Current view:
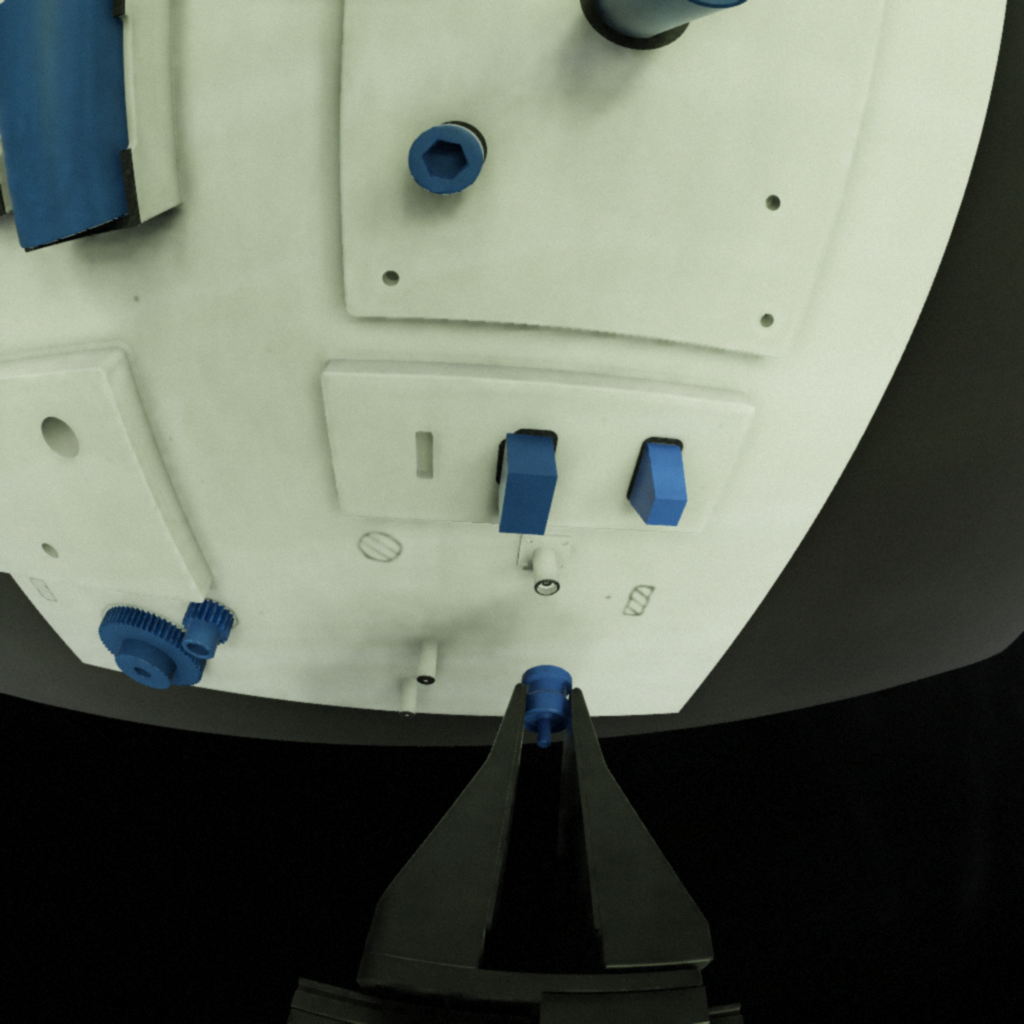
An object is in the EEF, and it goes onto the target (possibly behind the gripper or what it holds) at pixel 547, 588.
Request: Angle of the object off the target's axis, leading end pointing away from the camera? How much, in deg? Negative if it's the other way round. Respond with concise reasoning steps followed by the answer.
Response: Leading end at (546, 679)
20 mm back along its center line: (543, 738)
If it were straight, that would be at (551, 743)
The difference has a component of 4.1 px nearer to the camera
At about 1.31 px/mm, that's 4.1 / 1.31 = 3.1 mm
Its rear end leans asin(3.1 / 20) = 9° that way, so its leading end points further from the camera
So: +9
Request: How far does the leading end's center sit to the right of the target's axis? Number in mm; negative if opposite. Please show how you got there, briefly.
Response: Leading end at (546, 679), target at (547, 588)
Gap along the axis ≈ 33.5 mm
Pushed straight on, it lands at (540, 588)
Its miss has a component of 6.5 px to the left
Scale that way ≈ 3.06 px/mm
Offset = 6.5 / 3.06 = 2.1 mm
So: -2.1
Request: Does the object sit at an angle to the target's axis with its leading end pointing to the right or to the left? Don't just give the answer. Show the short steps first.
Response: Leading end at (546, 679)
20 mm back along its center line: (543, 738)
If it were straight, that would be at (551, 743)
The difference has a component of 6.6 px to the left
At about 3.76 px/mm, that's 6.6 / 3.76 = 1.8 mm
Its rear end leans asin(1.8 / 20) = 5° that way, so its leading end points to the right
So: right
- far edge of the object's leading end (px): (547, 693)
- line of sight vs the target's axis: 52°
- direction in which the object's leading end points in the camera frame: [0.08, -0.58, 0.81]
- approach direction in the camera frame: [-0.02, -0.69, 0.72]
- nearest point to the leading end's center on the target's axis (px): (554, 679)
